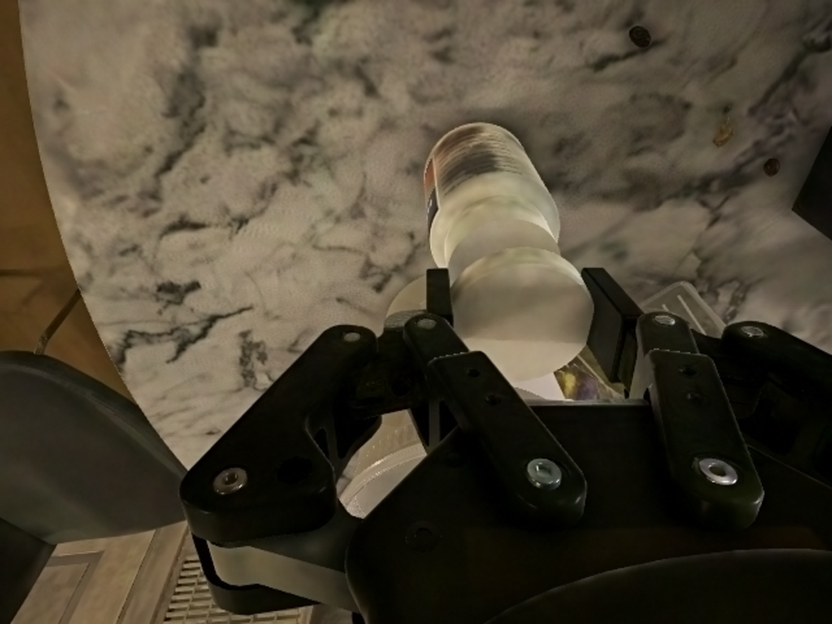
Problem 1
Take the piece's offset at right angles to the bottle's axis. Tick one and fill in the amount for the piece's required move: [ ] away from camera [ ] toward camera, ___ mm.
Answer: Toward camera, 3 mm
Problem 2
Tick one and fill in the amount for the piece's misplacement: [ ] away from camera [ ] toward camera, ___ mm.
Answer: Away from camera, 3 mm
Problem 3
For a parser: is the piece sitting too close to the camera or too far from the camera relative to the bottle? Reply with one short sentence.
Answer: It is too far from the camera.
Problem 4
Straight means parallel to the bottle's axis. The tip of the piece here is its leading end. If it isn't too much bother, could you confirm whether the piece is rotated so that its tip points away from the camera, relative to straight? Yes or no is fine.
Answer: Yes
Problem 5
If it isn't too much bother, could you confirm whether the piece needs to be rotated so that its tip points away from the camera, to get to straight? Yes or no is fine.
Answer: No
